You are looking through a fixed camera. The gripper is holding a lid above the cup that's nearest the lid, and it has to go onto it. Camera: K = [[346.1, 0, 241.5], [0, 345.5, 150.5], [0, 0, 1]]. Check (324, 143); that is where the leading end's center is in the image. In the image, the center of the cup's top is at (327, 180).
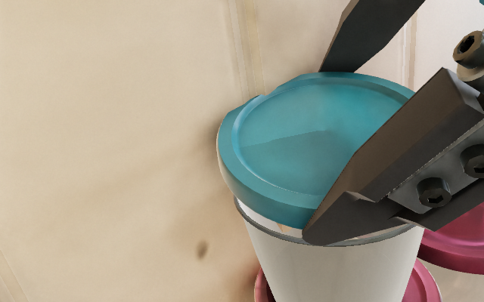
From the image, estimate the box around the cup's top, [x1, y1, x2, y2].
[232, 141, 438, 244]

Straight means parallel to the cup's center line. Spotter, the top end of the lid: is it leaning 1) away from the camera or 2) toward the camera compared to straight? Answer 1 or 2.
2

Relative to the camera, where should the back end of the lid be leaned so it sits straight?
Away from the camera

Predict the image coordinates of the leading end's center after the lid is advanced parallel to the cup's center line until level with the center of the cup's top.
(327, 180)

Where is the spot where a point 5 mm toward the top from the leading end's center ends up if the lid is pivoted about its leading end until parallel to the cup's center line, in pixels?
(324, 131)

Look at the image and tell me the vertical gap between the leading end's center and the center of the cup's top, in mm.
16.0 mm

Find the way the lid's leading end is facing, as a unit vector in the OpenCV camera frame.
[0.14, 0.75, 0.64]

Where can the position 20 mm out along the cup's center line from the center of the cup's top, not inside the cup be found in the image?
(325, 133)

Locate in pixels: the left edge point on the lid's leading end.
(220, 145)

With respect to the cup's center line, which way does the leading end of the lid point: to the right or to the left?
left

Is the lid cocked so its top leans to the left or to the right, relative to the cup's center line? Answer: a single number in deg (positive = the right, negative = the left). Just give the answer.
3
